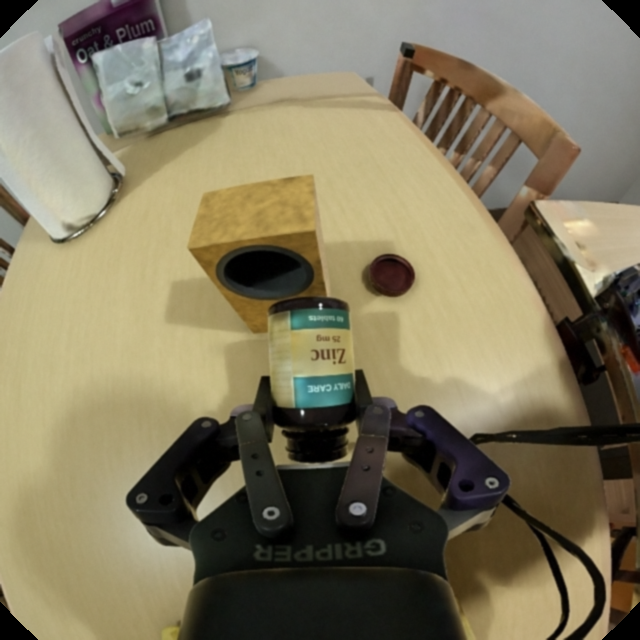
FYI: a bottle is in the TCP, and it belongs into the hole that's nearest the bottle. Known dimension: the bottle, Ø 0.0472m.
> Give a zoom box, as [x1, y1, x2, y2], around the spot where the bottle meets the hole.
[130, 170, 440, 480]
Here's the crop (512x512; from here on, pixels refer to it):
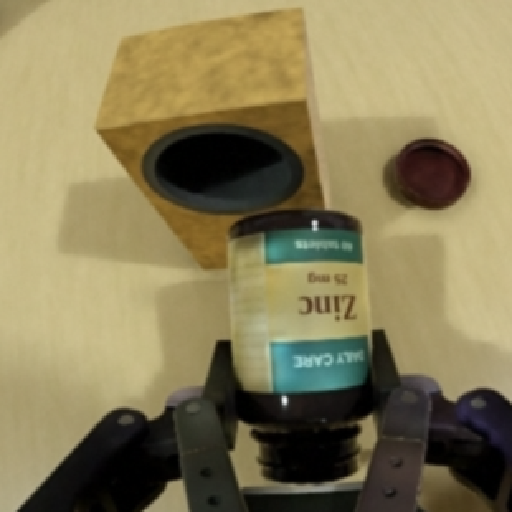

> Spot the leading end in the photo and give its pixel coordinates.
(294, 223)

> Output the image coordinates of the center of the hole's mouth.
(222, 175)

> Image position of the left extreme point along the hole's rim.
(155, 175)

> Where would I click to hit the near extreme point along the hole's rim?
(218, 132)

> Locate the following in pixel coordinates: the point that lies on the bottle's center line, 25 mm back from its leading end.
(298, 294)

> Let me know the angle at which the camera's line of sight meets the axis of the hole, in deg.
57

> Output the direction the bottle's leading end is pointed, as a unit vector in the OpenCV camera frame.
[-0.06, -0.98, 0.16]

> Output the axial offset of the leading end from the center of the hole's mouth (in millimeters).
14.5

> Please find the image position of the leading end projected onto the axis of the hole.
(220, 211)

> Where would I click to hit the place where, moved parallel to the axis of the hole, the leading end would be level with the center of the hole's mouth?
(294, 187)

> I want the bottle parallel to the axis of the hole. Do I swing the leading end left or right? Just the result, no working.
Right

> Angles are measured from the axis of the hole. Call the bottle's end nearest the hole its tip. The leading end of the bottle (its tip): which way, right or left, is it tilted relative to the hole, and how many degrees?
Left, 3°

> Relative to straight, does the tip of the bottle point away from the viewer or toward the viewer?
toward

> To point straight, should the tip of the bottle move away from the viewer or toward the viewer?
away

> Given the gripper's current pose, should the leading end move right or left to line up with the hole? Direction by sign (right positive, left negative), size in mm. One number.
-25.6

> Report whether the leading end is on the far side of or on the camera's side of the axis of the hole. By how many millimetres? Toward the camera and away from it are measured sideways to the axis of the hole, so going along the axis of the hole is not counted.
7.1 mm to the far side

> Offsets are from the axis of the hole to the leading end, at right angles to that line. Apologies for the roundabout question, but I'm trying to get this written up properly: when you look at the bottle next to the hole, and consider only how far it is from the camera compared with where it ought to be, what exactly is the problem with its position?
It's too far from the camera
